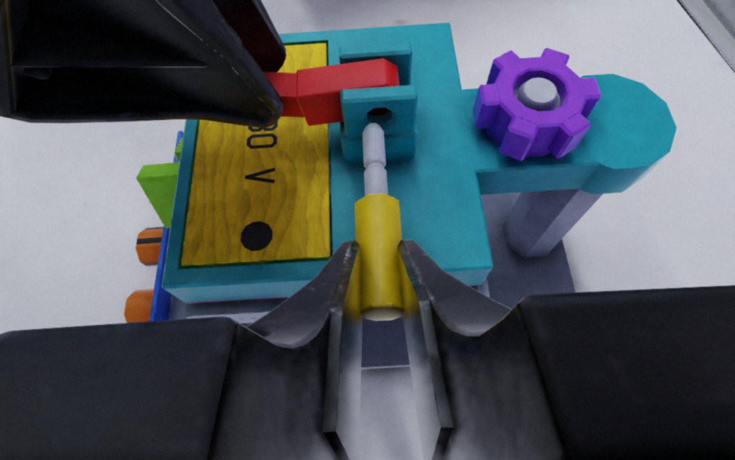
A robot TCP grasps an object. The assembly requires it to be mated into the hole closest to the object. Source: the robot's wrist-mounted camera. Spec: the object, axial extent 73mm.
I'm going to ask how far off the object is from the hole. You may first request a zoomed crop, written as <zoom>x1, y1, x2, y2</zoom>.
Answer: <zoom>300, 80, 410, 190</zoom>
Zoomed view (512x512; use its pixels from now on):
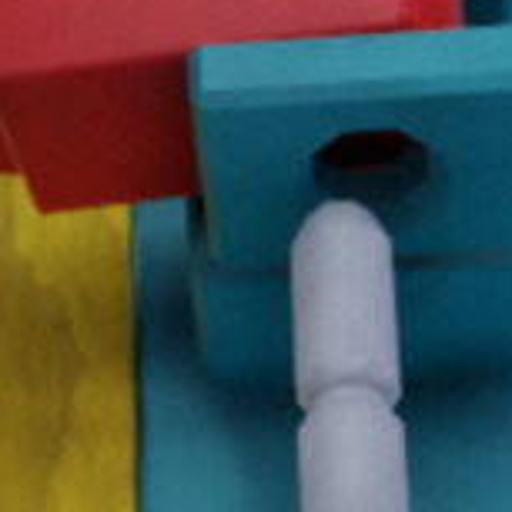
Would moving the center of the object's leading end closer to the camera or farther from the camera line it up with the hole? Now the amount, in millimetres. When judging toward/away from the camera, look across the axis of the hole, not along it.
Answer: 0 mm
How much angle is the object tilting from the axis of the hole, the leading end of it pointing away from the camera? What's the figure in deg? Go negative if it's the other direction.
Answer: 2.7
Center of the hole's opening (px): (372, 179)
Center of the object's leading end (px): (339, 219)
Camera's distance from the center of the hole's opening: 17.5 cm
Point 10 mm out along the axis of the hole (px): (378, 281)
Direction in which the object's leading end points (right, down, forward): [-0.04, -0.89, 0.45]
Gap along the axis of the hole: 3 mm
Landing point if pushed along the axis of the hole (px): (337, 184)
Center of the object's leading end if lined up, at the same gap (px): (374, 214)
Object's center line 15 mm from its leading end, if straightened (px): (347, 375)
